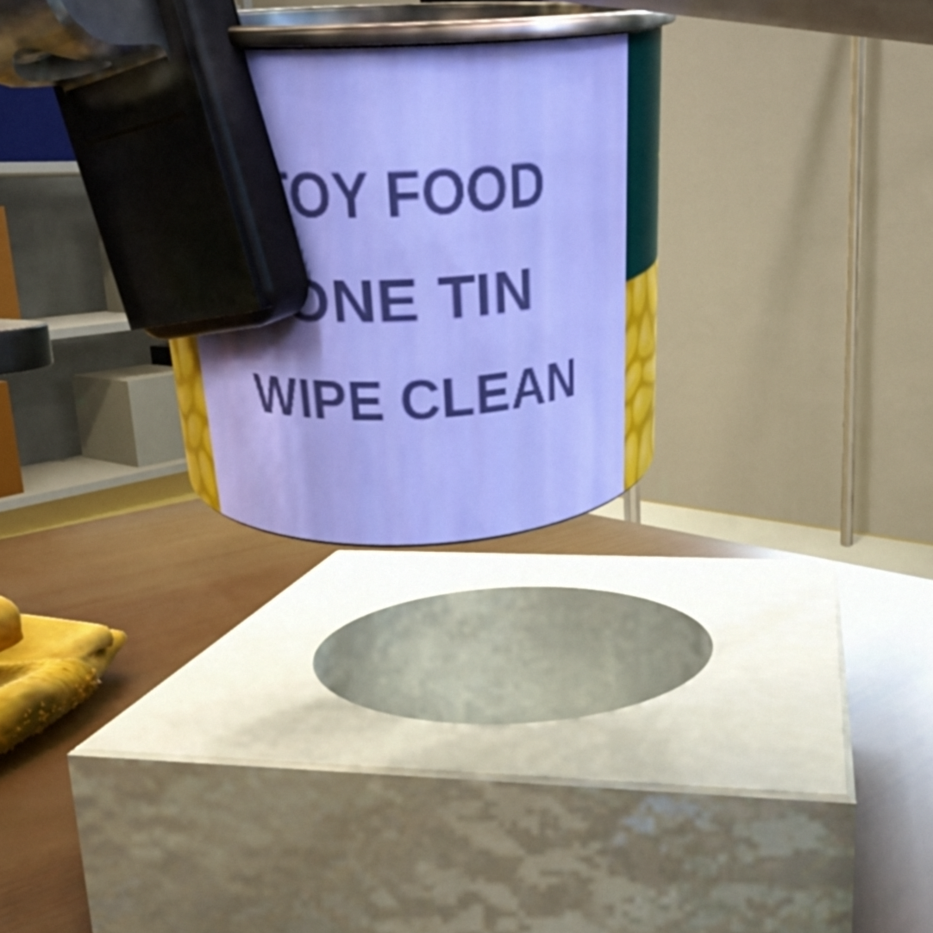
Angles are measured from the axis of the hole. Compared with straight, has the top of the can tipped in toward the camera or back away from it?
It has tipped 10 degrees in toward the camera.
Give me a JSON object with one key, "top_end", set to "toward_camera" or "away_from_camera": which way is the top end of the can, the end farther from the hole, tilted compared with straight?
{"top_end": "toward_camera"}
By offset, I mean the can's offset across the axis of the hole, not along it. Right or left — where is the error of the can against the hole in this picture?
Left
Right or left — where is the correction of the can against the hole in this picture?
Right
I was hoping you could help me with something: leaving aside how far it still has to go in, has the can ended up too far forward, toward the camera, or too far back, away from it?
forward
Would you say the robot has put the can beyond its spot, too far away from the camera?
No
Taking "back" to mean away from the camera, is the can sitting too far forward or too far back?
too far forward
